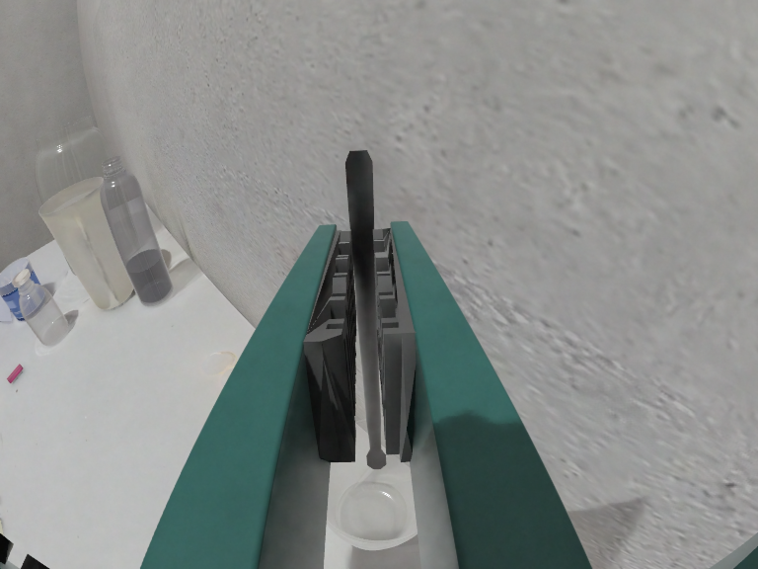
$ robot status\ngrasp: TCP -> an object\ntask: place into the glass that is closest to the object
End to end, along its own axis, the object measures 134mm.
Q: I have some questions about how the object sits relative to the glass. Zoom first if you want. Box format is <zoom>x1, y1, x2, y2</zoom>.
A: <zoom>290, 339, 520, 569</zoom>
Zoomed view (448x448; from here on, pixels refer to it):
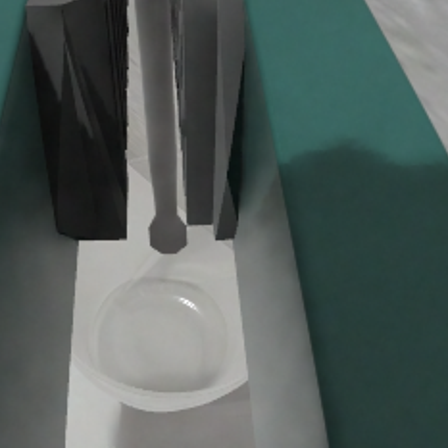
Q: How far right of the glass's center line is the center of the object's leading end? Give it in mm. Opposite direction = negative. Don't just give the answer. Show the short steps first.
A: Leading end at (169, 252), glass at (172, 269)
Gap along the axis ≈ 13.0 mm
Pushed straight in, it lands at (167, 269)
Its miss has a component of 4.4 px left
Scale that way ≈ 3.97 px/mm
Offset = 4.4 / 3.97 = 1.1 mm
Answer: -1.1
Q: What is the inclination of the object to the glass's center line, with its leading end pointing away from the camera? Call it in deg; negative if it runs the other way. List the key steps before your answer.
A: Leading end at (169, 252)
50 mm back along its center line: (161, 129)
If it were straight, that would be at (177, 159)
The difference has a component of 29.2 px away from the camera
At about 4.85 px/mm, that's 29.2 / 4.85 = 6.0 mm
Its back end leans asin(6.0 / 50) = 7° that way, so its leading end points toward the camera
Answer: -7
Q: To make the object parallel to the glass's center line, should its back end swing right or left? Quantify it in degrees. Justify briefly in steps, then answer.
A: Leading end at (169, 252)
50 mm back along its center line: (161, 129)
If it were straight, that would be at (177, 159)
The difference has a component of 19.2 px left
At about 5.66 px/mm, that's 19.2 / 5.66 = 3.4 mm
Its back end leans asin(3.4 / 50) = 4° that way, so its leading end points right
Answer: 4 degrees right
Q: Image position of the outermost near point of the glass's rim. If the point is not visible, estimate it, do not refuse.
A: (160, 392)
